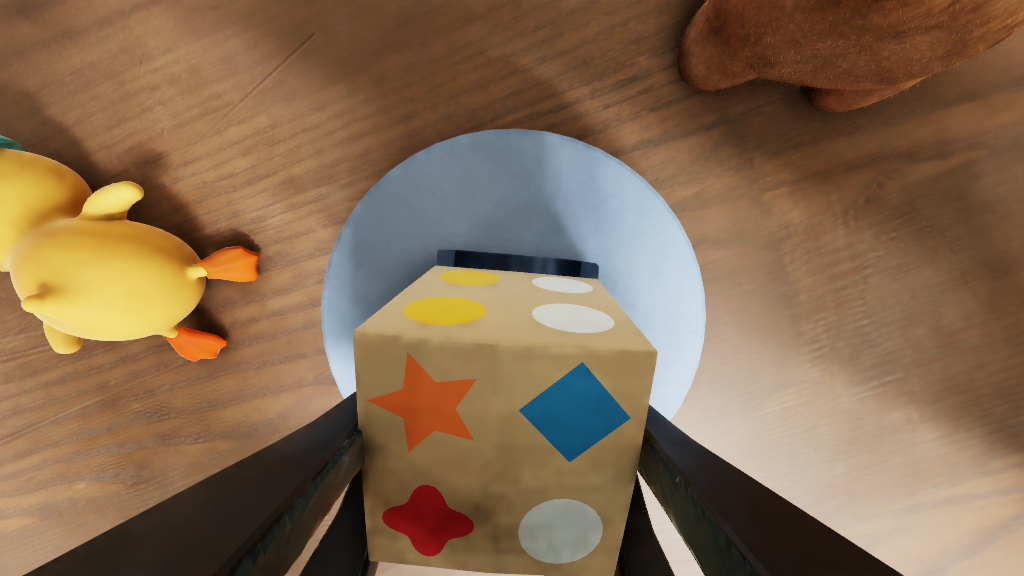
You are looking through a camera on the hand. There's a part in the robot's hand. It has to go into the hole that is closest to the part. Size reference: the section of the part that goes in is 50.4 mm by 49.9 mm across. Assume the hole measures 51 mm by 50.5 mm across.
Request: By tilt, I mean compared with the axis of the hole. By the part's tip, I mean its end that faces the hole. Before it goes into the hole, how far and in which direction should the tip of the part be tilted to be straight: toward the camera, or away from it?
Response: 5° away from the camera
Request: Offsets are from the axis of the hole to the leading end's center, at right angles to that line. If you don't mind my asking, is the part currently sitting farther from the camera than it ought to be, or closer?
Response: farther
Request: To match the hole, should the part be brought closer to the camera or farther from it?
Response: Closer
